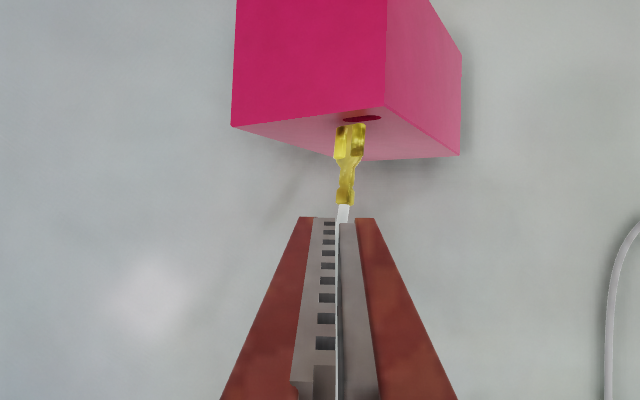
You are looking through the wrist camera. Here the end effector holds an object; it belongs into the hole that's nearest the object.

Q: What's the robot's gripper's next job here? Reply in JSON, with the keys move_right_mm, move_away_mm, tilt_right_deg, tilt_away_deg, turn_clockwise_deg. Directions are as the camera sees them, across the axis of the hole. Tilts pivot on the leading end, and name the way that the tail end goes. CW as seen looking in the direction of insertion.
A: {"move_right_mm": 2.3, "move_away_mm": -3.3, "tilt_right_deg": 0, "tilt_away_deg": 11, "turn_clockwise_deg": 0}
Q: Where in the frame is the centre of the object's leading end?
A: (350, 124)
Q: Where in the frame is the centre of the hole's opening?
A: (361, 118)
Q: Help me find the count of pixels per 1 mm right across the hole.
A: 4.7
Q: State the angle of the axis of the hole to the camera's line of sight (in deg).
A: 75°
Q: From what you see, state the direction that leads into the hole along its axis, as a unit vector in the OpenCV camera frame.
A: [0.04, -1.00, 0.04]
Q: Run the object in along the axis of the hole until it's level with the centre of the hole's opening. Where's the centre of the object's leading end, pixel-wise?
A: (350, 122)
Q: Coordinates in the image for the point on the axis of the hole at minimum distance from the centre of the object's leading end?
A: (361, 120)
